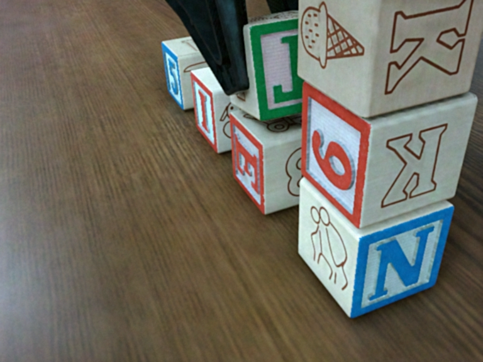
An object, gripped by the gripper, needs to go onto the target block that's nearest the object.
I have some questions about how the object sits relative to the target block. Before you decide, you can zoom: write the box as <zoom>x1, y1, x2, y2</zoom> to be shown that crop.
<zoom>170, 0, 400, 230</zoom>
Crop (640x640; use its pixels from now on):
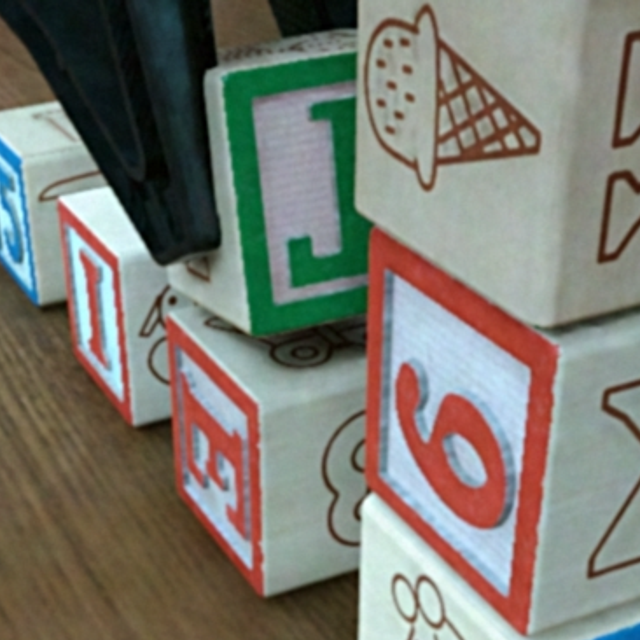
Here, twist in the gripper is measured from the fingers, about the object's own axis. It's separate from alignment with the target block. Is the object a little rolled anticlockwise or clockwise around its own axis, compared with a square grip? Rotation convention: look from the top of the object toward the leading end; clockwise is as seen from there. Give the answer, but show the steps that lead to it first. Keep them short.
Across its leading end, its midline runs from x=206, y=315 to x=417, y=269
Square in the fingers, that would run from x=211, y=318 to x=411, y=267
So it's rolled about 6° clockwise
Answer: Clockwise
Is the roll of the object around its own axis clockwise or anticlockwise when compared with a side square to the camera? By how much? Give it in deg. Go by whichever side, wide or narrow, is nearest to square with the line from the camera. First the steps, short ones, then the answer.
Across its leading end, its midline runs from x=206, y=315 to x=417, y=269
Square to the camera, that would run from x=200, y=304 to x=431, y=278
So it's rolled about 23° anticlockwise
Answer: Anticlockwise, 23 degrees
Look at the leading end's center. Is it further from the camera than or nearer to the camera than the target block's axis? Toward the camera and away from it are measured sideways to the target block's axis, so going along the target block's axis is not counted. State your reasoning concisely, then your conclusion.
Leading end at x=314, y=291, target block at x=312, y=327
Gap along the axis ≈ 5.4 mm
Pushed straight on, it lands at x=314, y=329
Its miss has a component of 2.8 px nearer to the camera
Scale that way ≈ 3.43 px/mm
Offset = 2.8 / 3.43 = 0.8 mm
Answer: Nearer
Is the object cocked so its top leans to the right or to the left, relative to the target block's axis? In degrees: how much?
Left, 5 degrees
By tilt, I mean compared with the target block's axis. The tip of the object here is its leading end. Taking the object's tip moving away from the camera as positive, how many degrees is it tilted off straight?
-10°
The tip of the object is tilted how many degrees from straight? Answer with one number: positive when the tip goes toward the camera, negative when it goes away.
+10°
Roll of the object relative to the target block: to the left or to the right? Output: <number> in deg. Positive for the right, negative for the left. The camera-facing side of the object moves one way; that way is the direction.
-3
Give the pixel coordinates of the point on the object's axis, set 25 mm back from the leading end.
x=294, y=88
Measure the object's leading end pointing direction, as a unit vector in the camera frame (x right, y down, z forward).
[0.13, 0.91, 0.39]
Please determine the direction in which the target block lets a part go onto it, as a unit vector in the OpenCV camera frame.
[0.05, 0.83, 0.55]
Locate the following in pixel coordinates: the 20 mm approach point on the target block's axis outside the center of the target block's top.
x=312, y=178
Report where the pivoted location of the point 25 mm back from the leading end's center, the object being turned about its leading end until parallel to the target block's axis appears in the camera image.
x=314, y=94
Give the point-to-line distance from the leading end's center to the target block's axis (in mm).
0.9 mm
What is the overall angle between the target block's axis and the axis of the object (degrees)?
11 degrees
